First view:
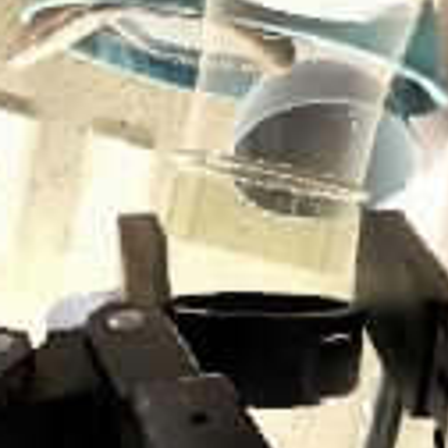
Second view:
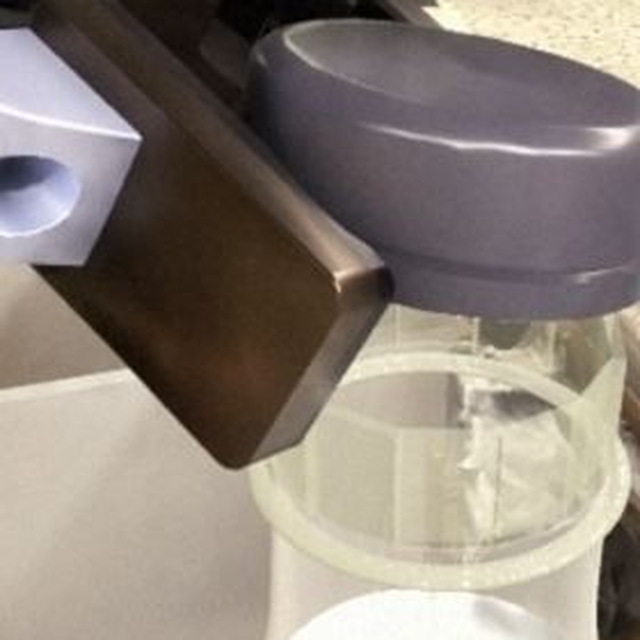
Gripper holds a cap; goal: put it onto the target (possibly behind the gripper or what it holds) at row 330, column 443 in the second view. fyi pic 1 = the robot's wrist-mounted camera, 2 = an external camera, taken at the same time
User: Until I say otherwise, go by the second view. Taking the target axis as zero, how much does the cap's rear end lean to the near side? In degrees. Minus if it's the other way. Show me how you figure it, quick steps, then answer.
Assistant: If it were straight, the cap would be seen about 61° from end-on
It's seen about 71° from end-on
Its rear end leans 71 - 61 = 10° to the far side, so its leading end points to the near side
So: -10
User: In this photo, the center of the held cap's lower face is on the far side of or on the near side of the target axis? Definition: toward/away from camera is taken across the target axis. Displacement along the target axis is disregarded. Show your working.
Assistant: The second view: leading end at [442, 236], target at [443, 330]
The first view: leading end at [256, 302], target at [248, 255]
Let g be the gap along the axis, d the offset away from the second view's camera, and s the offset to the right in the second view
s ≈ -0.5 mm
In the second view it looks 8.9 mm out along the axis: 0.84 g + 0.54 d = 8.9
In the first view it looks 3.3 mm across the axis (right is positive): 0.92 d + 0.4 s = 3.3
Solving: g = 8.1 mm, d = 3.8 mm
So: Far side
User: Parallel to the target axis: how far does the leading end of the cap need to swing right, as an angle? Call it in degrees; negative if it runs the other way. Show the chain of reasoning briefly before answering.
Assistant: Leading end at [442, 236]
10 mm back along its center line: [460, 133]
If it were straight, that would be at [445, 138]
The difference has a component of 14.2 px right
At about 11.05 px/mm, that's 14.2 / 11.05 = 1.3 mm
Its rear end leans asin(1.3 / 10) = 7° that way, so its leading end points left
So: 7
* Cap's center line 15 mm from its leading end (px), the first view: [256, 382]
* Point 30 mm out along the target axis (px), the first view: [213, 410]
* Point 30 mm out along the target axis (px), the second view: [455, 27]
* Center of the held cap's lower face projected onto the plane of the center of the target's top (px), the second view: [439, 308]
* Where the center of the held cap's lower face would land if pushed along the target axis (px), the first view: [266, 260]
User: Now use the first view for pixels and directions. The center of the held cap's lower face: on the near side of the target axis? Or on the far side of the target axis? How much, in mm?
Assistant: Near side, 2.0 mm
